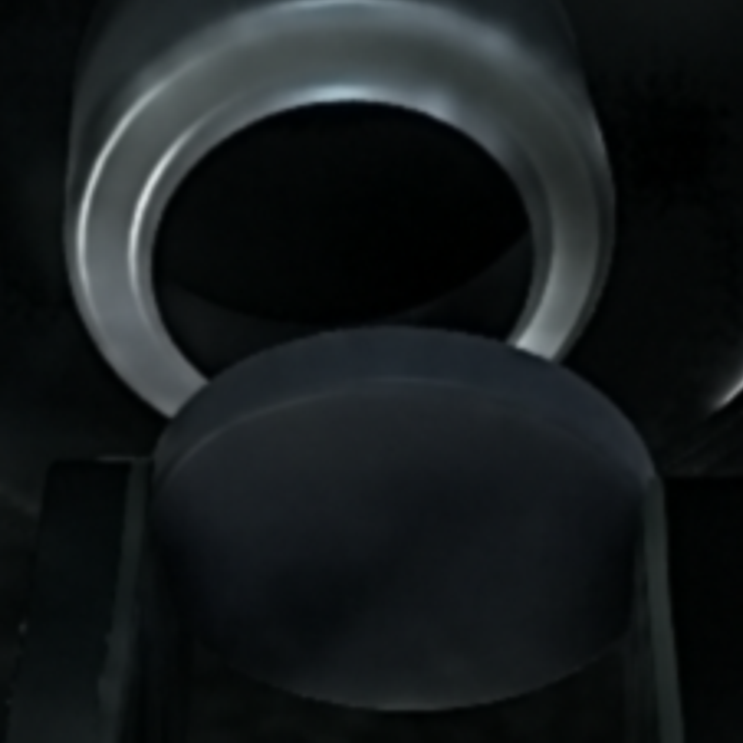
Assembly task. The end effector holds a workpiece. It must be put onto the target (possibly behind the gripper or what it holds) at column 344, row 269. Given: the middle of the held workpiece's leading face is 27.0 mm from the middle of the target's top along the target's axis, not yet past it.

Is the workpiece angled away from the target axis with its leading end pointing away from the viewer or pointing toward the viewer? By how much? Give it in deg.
8 degrees toward
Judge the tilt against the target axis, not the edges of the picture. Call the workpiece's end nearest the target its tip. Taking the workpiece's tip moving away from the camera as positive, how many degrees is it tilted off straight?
-8°
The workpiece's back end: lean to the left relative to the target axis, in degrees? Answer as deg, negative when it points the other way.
7
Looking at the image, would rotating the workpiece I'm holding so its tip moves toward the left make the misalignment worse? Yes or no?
No
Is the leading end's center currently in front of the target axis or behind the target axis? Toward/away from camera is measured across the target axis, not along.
behind
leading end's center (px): (400, 503)
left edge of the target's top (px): (141, 295)
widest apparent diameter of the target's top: 407 px
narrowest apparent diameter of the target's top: 344 px
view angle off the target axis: 33 degrees
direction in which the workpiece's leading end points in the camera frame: [0.06, -0.75, 0.66]
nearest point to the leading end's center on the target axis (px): (368, 485)
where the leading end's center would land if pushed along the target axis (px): (371, 286)
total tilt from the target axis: 11 degrees
